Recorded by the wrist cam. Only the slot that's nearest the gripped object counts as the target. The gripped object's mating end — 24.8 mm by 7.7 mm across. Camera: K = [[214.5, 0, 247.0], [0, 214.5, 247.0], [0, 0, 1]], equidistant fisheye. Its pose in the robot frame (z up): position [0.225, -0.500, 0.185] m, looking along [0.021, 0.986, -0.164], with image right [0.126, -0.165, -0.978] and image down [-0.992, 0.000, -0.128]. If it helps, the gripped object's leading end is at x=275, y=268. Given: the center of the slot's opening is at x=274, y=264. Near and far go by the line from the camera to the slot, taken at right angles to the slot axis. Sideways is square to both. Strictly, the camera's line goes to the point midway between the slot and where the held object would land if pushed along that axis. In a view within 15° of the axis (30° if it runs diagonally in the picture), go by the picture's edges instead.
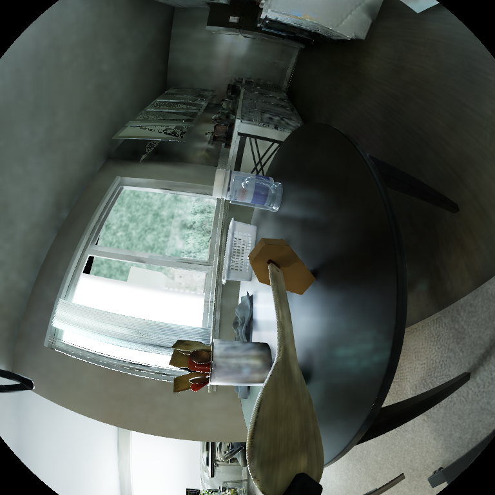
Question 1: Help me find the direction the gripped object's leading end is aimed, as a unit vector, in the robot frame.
[0.34, 0.92, -0.19]
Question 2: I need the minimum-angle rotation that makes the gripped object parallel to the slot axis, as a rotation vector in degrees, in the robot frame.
[10, -4, -1]
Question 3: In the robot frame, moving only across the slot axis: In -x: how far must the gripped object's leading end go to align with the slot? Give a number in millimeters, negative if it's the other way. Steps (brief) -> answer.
Move right ≈ 0.7 mm, along [0.56, -0.22, -0.80]
Move away from the camera ≈ -1.9 mm, along [-0.74, 0.29, -0.60]
x: 0.7 × 0.56 + -1.9 × -0.74 = 1.8 mm
Final answer: -1.8
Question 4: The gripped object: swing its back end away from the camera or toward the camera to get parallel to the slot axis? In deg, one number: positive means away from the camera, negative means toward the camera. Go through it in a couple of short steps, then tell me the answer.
Leading end at x=275, y=268
50 mm back along its center line: x=276, y=282
If it were straight, that would be at x=283, y=284
The difference has a component of 3.9 px toward the camera
At about 0.6 px/mm, that's 3.9 / 0.6 = 6.5 mm
Its back end leans asin(6.5 / 50) = 7° that way, so its leading end points away from the camera
Final answer: 7
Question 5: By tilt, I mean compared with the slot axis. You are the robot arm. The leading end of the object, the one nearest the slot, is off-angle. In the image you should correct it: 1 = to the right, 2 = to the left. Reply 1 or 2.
2
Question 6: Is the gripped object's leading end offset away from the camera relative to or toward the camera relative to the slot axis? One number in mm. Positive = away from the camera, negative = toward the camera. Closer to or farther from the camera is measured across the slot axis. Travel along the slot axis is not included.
1.9
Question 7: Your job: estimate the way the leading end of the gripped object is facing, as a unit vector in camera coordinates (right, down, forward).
[0.07, -0.31, 0.95]
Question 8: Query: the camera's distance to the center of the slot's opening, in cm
34.5 cm
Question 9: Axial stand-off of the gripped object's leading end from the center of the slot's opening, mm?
Can't tell exactly at this size: probably 0 to 31 mm. A closer look would settle it.
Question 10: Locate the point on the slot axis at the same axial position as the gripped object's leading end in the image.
x=275, y=266
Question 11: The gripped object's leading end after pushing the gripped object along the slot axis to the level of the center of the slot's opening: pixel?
x=274, y=265
